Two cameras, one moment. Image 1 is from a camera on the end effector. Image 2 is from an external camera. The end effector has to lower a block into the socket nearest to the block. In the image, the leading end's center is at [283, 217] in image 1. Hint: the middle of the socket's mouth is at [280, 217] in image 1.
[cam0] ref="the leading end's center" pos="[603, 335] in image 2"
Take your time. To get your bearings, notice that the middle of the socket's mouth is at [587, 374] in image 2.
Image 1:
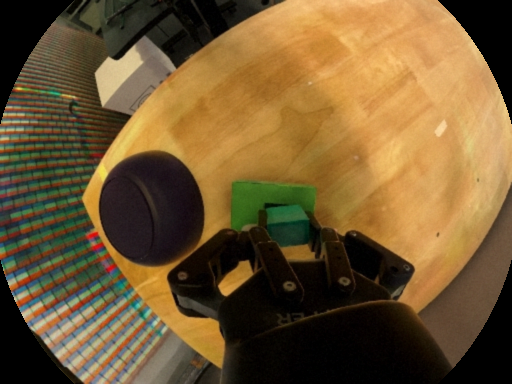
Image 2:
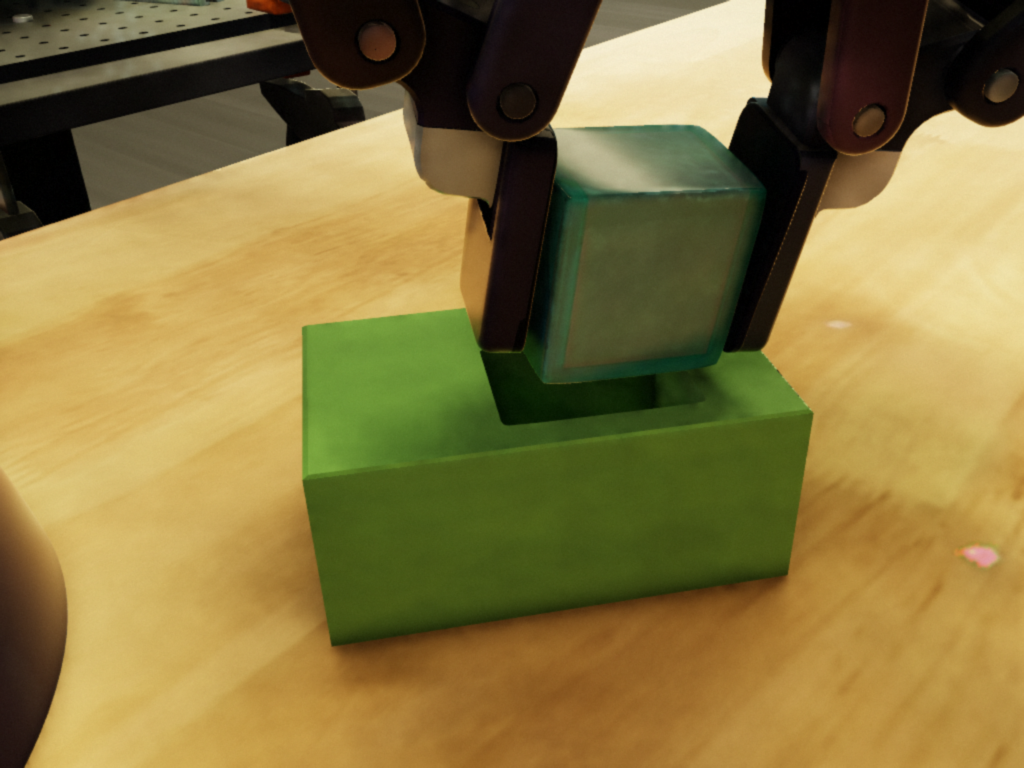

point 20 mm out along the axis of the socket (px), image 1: [279, 223]
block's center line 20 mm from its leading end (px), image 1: [286, 227]
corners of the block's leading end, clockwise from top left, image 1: [265, 207], [300, 203], [300, 227], [267, 231]
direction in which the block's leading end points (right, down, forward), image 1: [0.02, -0.28, 0.96]
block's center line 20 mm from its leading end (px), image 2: [625, 236]
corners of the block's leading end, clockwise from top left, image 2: [493, 304], [655, 288], [718, 368], [542, 391]
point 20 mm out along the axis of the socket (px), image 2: [588, 271]
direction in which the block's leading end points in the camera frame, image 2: [-0.12, 0.78, 0.62]
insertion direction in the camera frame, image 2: [0.03, 0.85, 0.52]
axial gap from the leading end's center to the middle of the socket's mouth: 6.8 mm
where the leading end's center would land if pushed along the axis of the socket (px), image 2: [602, 368]
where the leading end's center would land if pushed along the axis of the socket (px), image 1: [283, 216]
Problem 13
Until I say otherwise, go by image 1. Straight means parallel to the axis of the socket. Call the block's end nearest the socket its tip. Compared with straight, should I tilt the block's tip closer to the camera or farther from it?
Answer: Farther from the camera.
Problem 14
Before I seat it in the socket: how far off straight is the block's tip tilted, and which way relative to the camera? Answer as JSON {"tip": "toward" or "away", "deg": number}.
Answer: {"tip": "toward", "deg": 9.3}
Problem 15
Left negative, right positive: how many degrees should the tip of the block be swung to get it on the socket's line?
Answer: 6.1°
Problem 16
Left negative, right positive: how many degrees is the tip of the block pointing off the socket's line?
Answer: -6.1°
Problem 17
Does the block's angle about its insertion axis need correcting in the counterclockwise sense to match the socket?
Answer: No.
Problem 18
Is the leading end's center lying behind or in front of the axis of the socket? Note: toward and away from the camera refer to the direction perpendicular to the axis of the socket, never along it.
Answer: in front
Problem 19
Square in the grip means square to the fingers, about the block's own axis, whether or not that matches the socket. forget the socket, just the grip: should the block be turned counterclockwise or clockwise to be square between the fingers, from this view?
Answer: clockwise
